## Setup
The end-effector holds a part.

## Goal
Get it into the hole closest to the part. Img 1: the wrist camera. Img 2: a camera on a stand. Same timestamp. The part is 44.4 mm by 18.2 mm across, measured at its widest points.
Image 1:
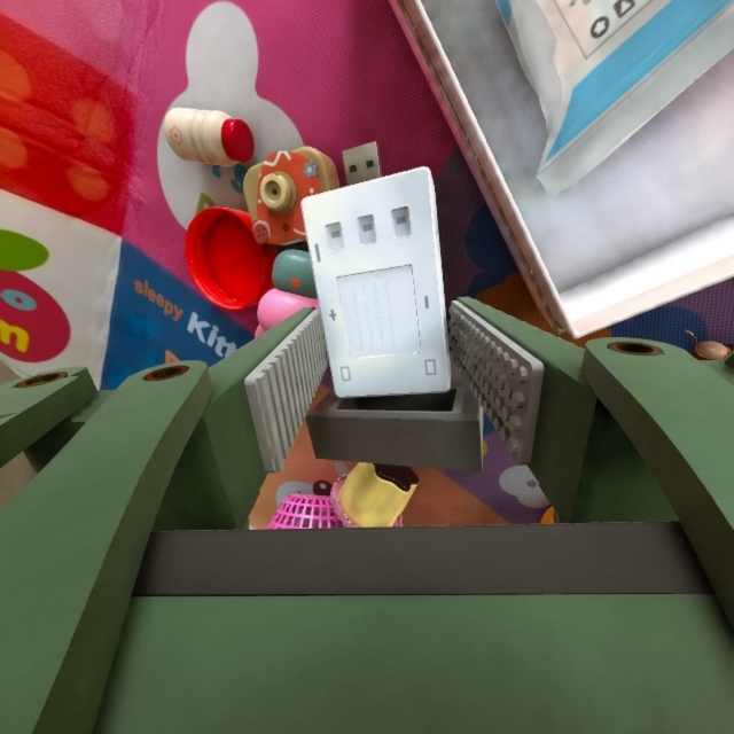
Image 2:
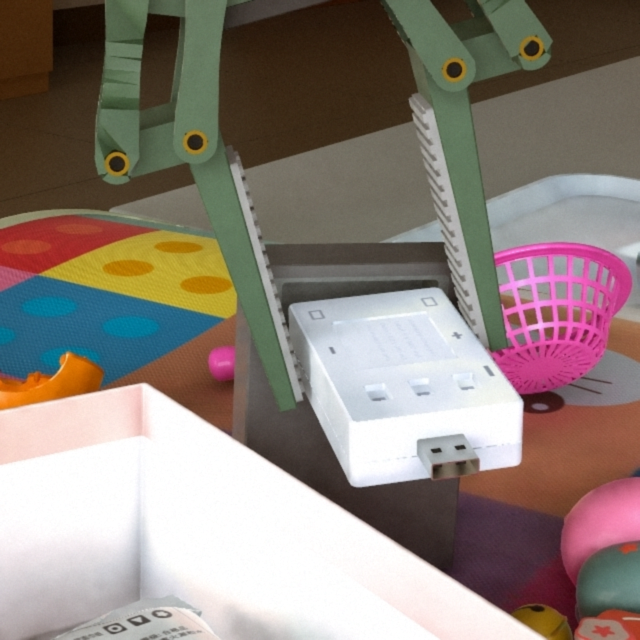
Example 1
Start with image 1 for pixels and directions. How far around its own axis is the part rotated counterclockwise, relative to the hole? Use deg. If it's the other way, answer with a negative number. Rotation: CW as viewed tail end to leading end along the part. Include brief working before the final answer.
Across its leading end, its midline runs from x=343, y=391 to x=450, y=385
Matched to the hole, that would run from x=345, y=389 to x=450, y=386
So it's rolled about 5° counterclockwise
So: 5

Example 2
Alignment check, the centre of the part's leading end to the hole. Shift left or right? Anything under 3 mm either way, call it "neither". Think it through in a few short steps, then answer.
Leading end at x=394, y=388, hole at x=396, y=398
Gap along the axis ≈ 3.9 mm
Pushed straight in, it lands at x=395, y=397
Its miss has a component of 0.2 px left
Scale that way ≈ 2.49 px/mm
Offset = 0.2 / 2.49 = 0.1 mm
So: neither

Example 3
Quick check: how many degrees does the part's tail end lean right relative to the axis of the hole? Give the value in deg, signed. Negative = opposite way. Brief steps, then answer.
Leading end at x=394, y=388
50 mm back along its center line: x=376, y=258
If it were straight, that would be at x=375, y=258
The difference has a component of 1.3 px right
At about 2.81 px/mm, that's 1.3 / 2.81 = 0.5 mm
Its tail end leans asin(0.5 / 50) = 1° that way, so its leading end points left
So: 1

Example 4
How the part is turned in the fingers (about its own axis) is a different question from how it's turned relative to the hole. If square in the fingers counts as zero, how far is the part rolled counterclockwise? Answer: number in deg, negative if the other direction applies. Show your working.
Across its leading end, its midline runs from x=343, y=391 to x=450, y=385
Square in the fingers, that would run from x=340, y=395 to x=449, y=381
So it's rolled about 13° clockwise
So: -13

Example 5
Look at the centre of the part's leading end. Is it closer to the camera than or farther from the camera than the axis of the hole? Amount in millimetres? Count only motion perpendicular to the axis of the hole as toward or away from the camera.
farther, 1.7 mm

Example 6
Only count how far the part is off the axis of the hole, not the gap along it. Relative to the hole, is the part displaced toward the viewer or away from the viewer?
Away from the viewer

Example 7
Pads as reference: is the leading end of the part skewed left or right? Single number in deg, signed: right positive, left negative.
5

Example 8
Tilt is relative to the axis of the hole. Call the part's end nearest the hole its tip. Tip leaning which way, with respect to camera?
Toward the camera.

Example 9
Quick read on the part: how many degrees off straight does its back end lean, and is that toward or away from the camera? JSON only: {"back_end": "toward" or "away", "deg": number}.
{"back_end": "away", "deg": 5}
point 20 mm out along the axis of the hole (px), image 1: x=389, y=351
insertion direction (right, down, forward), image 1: [0.16, 0.93, 0.32]
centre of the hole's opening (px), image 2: x=359, y=313
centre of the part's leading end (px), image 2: x=364, y=323
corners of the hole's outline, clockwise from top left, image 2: x=282, y=282, x=438, y=279, x=434, y=343, x=279, y=347
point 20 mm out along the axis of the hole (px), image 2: x=376, y=336
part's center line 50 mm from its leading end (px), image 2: x=413, y=403
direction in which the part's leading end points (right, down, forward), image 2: [-0.23, -0.41, 0.88]
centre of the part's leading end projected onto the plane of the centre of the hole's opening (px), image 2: x=361, y=318

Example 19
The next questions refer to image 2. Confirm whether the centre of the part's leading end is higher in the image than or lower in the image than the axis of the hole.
lower

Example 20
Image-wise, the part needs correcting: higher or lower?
Higher

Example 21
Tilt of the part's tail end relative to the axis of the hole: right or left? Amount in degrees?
right, 1°
